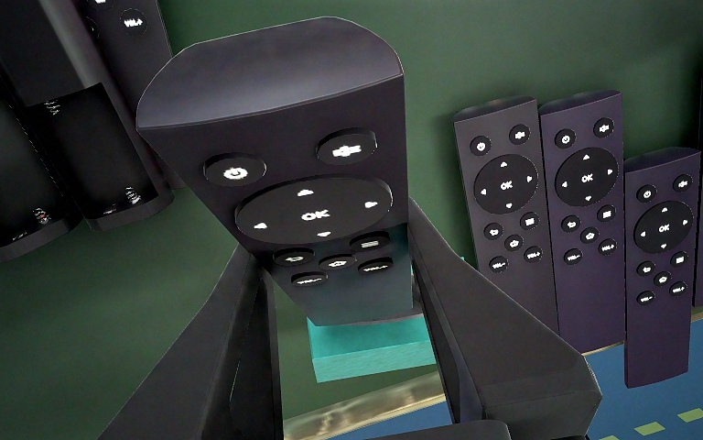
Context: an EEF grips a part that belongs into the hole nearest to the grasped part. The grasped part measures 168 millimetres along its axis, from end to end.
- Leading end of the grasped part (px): (361, 303)
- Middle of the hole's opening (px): (390, 298)
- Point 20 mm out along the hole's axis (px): (393, 281)
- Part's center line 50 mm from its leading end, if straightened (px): (363, 253)
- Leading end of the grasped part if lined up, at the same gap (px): (392, 288)
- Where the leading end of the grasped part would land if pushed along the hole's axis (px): (360, 312)

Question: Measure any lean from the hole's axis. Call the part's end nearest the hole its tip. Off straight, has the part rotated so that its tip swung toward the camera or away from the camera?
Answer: Away from the camera

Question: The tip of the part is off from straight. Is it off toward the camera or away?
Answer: away

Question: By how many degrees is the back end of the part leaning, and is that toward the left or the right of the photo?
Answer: 5.3°, toward the left.

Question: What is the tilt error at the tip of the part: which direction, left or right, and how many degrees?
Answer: Right, 5.3°

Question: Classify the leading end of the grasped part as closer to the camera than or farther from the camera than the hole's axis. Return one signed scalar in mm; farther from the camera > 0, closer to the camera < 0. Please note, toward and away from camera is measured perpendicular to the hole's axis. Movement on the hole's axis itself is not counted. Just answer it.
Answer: -9
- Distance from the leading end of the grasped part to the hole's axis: 15 mm
